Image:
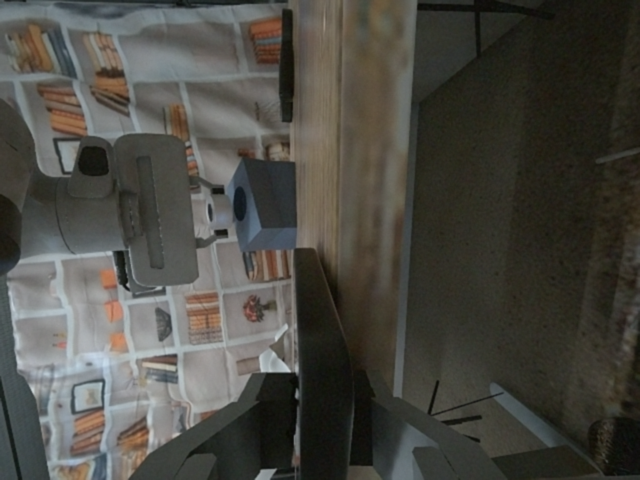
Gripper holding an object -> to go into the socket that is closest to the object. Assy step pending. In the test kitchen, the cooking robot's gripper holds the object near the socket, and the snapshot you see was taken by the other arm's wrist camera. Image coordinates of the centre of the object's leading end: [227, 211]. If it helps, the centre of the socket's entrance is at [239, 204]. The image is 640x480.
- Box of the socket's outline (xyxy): [233, 186, 246, 221]
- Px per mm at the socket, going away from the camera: 0.2
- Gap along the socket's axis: 15 mm
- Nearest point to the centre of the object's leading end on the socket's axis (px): [229, 203]
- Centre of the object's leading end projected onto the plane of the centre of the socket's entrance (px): [236, 211]
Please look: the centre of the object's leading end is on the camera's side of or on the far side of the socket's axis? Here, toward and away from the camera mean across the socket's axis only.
Far side
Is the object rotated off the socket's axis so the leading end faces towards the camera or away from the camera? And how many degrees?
2.2° towards
